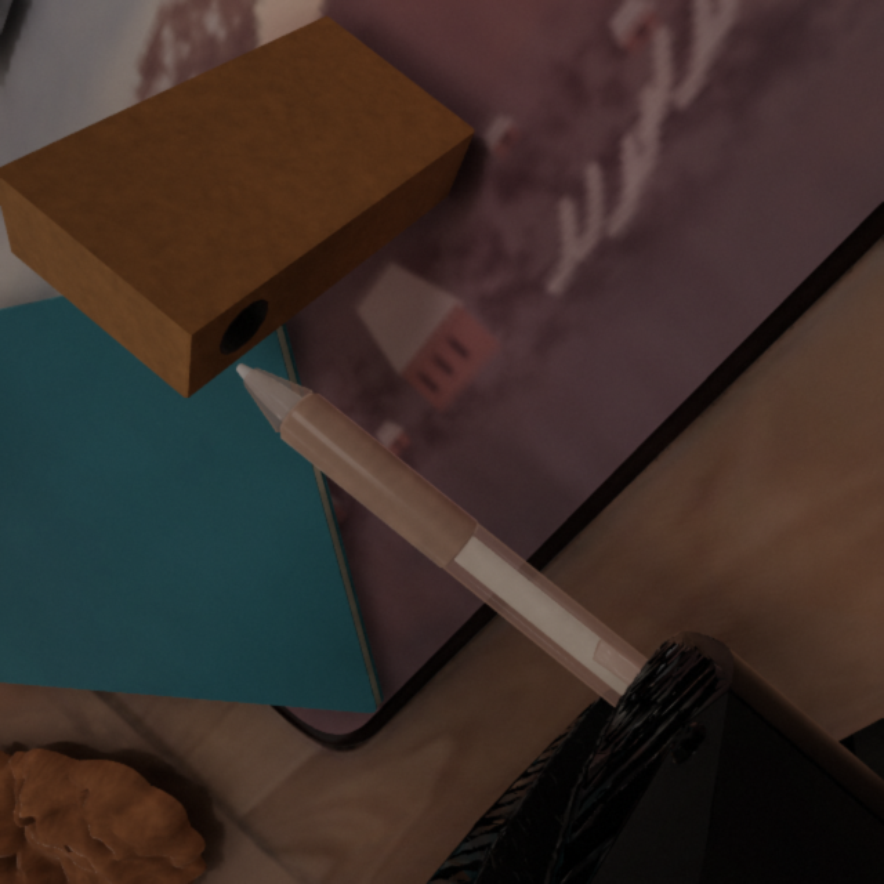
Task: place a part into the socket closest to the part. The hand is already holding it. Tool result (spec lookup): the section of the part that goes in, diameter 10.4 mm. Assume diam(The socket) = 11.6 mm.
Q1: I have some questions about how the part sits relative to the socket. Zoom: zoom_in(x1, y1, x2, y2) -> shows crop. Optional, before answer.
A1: zoom_in(80, 200, 400, 520)
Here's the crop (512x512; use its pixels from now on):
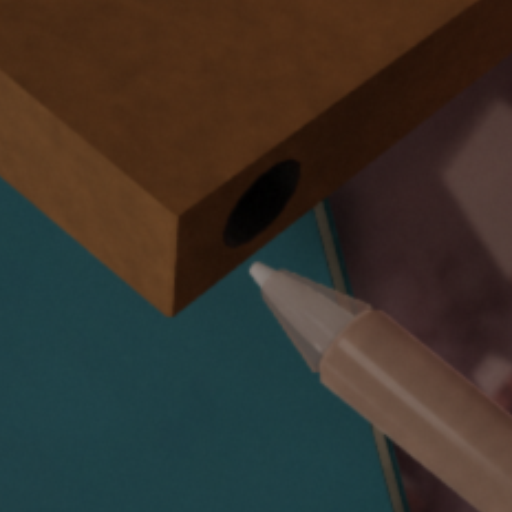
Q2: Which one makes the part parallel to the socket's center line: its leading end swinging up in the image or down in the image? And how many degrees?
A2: 1 degree up
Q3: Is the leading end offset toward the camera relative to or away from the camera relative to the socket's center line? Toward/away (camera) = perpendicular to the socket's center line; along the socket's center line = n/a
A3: Toward
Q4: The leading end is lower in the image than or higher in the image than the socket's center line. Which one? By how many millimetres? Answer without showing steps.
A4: 6.2 mm lower
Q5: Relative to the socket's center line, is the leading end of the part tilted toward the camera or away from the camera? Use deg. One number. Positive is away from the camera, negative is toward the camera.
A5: -1
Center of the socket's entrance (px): (262,204)
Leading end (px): (253,266)
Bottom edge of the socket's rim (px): (230,241)
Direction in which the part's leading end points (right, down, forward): [-0.78, -0.62, 0.07]
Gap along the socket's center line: 6.7 mm
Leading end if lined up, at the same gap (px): (305,239)
